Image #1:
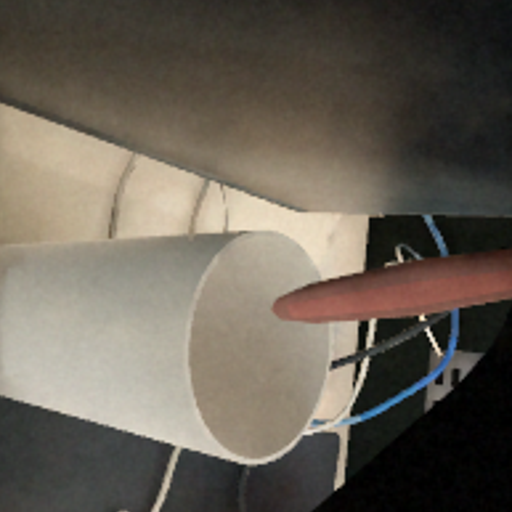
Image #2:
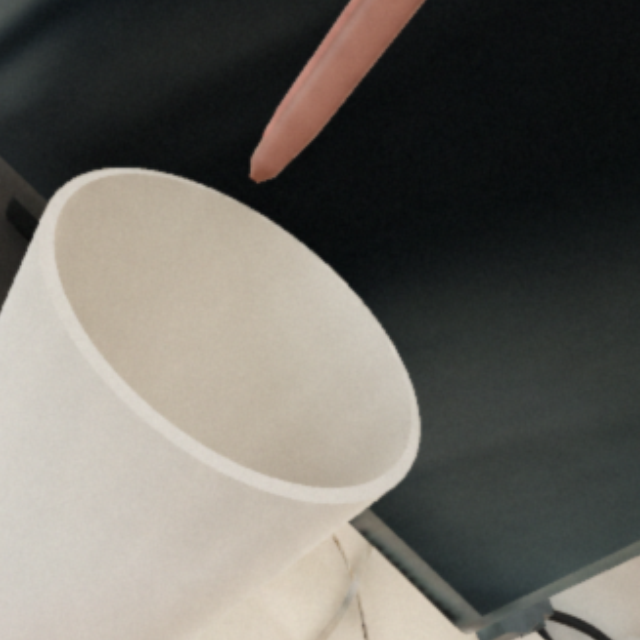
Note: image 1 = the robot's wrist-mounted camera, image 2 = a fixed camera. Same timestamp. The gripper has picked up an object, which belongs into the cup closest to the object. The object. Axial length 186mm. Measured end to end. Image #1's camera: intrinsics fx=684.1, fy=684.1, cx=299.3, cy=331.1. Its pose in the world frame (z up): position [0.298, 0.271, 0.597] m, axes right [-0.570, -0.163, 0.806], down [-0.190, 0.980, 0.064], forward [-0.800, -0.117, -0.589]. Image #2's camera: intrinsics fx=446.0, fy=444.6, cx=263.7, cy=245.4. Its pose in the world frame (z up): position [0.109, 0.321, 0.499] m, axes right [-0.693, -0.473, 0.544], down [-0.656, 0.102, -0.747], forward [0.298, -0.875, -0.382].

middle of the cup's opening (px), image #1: (267, 348)
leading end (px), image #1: (273, 309)
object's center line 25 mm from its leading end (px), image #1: (346, 298)
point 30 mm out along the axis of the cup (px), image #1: (347, 356)
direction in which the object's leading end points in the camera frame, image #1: [-0.81, 0.10, 0.58]
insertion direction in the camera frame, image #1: [-0.81, -0.06, 0.59]
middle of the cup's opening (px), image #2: (252, 291)
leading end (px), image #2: (254, 179)
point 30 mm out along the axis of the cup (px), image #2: (356, 154)
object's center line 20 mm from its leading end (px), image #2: (316, 94)
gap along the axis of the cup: 12.9 mm
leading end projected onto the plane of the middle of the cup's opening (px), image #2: (221, 228)
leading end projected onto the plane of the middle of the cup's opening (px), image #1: (239, 307)
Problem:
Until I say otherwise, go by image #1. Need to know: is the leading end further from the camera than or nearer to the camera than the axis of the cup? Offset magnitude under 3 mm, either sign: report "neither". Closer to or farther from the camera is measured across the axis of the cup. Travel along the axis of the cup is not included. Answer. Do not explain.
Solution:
nearer
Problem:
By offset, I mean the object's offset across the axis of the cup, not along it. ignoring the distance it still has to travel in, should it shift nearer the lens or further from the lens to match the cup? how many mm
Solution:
further from the lens, 15.1 mm
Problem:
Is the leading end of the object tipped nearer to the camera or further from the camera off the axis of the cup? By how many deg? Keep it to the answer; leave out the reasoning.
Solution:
0 degrees
